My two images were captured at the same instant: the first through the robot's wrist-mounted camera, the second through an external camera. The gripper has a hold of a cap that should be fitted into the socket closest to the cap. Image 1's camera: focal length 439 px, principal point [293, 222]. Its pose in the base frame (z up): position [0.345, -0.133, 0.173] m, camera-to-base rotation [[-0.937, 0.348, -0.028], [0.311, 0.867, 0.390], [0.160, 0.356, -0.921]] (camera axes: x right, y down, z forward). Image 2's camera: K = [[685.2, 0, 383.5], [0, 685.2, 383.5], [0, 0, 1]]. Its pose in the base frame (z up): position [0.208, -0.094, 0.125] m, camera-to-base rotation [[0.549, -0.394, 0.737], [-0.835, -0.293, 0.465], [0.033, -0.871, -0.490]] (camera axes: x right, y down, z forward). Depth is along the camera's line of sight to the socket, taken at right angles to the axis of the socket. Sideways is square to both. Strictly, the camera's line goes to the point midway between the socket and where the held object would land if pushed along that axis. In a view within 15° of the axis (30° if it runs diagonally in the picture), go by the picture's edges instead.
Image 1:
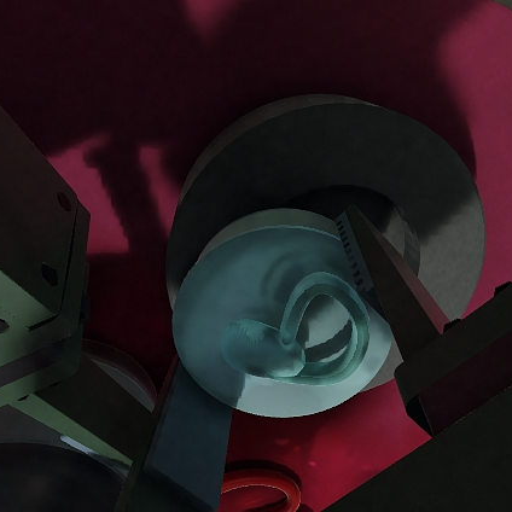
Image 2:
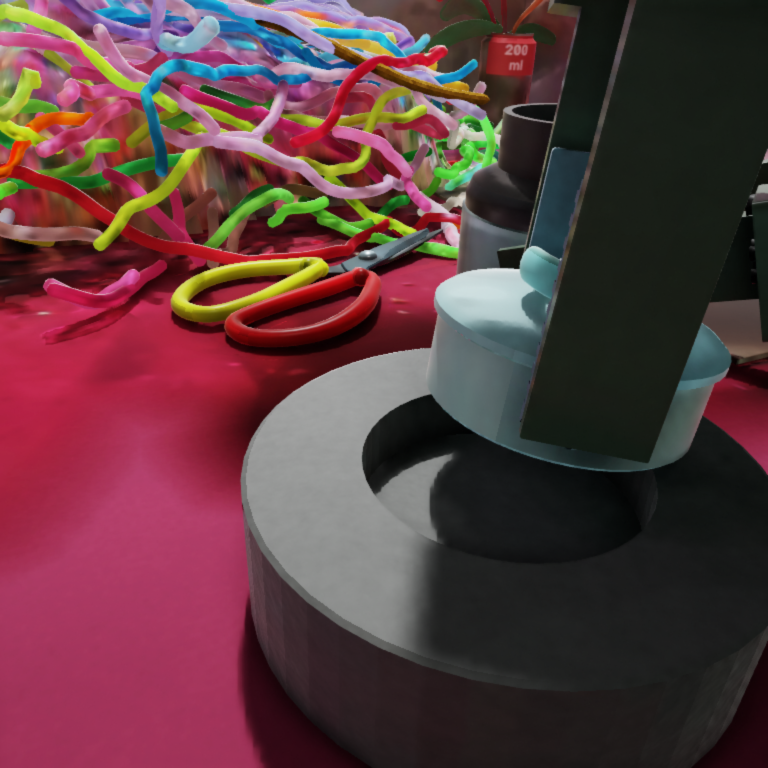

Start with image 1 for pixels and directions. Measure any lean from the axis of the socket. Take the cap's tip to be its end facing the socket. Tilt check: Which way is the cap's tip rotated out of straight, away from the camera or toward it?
The tip is rotated 3° away from the camera.
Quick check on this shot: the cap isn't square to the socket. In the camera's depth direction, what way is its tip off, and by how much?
Away from the camera, 3°
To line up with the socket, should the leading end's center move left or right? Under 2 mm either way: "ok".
right
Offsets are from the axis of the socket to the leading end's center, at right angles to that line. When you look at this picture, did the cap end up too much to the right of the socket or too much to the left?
left
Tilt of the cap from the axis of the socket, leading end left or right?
right
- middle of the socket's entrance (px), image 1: [334, 271]
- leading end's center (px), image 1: [283, 294]
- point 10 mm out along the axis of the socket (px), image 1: [341, 284]
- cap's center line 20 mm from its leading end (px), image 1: [283, 326]
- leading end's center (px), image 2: [554, 402]
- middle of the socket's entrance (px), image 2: [506, 459]
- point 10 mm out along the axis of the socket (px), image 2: [511, 423]
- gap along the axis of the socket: 6.9 mm
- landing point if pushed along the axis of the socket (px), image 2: [549, 425]
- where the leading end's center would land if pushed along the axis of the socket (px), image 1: [281, 284]
